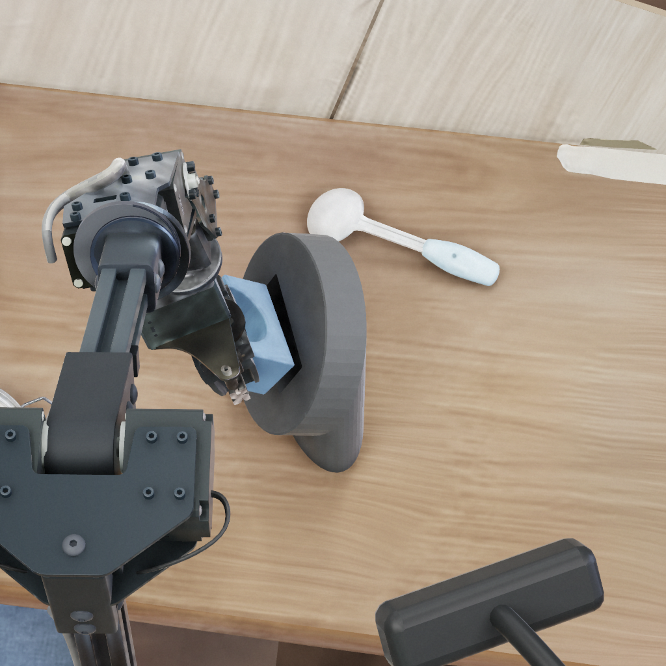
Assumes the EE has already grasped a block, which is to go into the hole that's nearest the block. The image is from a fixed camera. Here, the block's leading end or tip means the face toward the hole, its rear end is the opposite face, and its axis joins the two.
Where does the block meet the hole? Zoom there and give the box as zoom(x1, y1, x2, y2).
zoom(120, 220, 380, 480)
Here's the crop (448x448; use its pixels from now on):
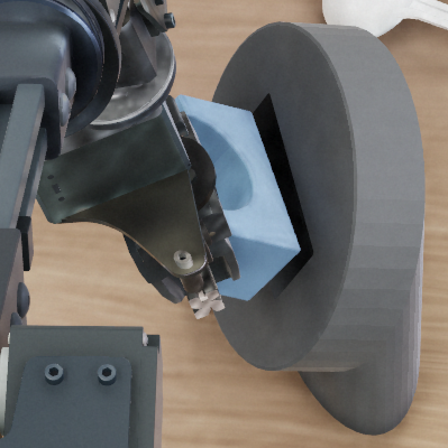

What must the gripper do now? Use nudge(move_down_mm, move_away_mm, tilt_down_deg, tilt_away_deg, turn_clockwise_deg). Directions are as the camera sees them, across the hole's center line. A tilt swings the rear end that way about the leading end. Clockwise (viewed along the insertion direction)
nudge(-3.5, 2.4, 12, 11, 8)

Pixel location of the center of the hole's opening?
[271, 196]

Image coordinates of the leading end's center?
[250, 206]

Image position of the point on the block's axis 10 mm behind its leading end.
[227, 199]

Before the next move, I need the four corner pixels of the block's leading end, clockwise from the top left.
[251, 107], [302, 250], [249, 305], [200, 162]

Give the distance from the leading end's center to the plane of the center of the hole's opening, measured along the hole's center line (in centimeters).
0.91

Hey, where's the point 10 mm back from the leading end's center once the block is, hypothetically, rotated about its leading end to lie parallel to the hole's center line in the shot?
[223, 205]

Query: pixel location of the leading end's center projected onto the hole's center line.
[247, 195]
